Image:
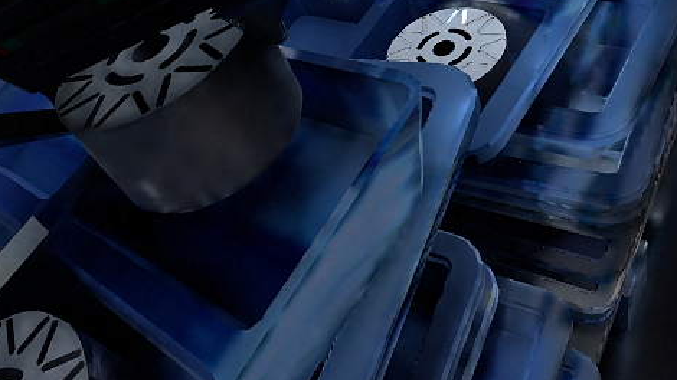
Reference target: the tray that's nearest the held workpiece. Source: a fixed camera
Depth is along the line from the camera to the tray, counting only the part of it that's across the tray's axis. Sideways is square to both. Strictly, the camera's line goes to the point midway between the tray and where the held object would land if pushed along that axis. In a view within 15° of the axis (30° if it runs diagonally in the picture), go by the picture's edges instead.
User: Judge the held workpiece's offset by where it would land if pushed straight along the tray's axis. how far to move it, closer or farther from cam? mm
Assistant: closer, 4.3 mm

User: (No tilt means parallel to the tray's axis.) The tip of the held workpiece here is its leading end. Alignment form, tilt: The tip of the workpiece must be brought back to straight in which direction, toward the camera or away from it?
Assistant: The tip must be brought back 6° away from the camera.

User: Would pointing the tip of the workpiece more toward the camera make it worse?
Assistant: Yes

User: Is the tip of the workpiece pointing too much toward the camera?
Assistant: Yes
